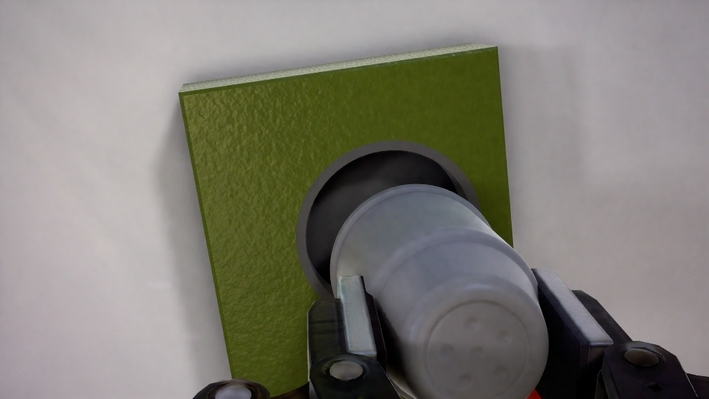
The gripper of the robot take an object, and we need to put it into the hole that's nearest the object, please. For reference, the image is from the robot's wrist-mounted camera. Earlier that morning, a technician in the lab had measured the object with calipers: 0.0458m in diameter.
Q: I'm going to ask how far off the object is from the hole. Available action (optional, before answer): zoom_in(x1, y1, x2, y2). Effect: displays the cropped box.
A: zoom_in(220, 39, 580, 399)
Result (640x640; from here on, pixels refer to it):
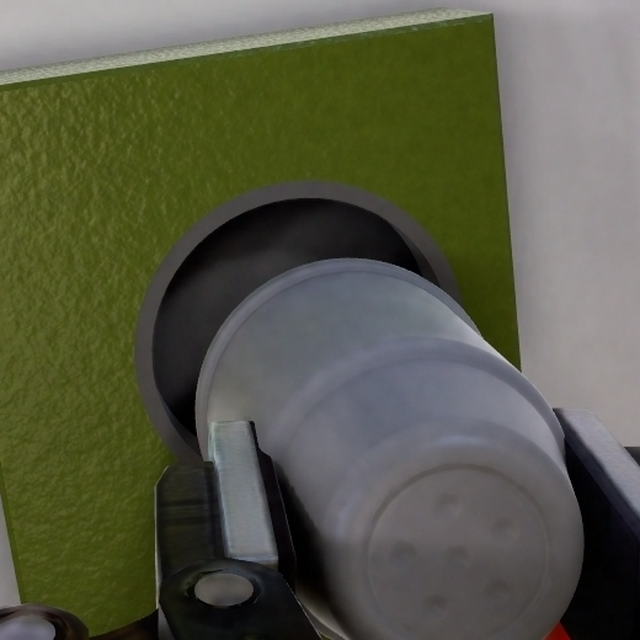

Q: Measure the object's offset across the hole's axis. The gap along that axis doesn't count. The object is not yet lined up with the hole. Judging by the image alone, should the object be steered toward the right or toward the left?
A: Toward the left

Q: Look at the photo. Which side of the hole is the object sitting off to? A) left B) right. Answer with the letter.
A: B

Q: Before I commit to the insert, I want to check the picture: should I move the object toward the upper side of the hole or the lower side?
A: Move it toward the upper side in the picture.

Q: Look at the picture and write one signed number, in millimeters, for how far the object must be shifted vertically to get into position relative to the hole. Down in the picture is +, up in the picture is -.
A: -7 mm

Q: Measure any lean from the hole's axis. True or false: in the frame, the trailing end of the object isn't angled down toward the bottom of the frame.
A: True

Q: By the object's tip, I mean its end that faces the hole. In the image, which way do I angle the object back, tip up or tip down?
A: Tip up
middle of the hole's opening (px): (303, 347)
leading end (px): (344, 405)
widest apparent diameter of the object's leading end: 300 px
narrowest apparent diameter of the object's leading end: 289 px
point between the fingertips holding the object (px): (390, 480)
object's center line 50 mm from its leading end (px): (413, 499)
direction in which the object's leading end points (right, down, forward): [-0.08, -0.13, 0.99]
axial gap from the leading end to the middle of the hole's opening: 7 mm
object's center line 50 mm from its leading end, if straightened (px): (443, 542)
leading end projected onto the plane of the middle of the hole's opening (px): (333, 390)
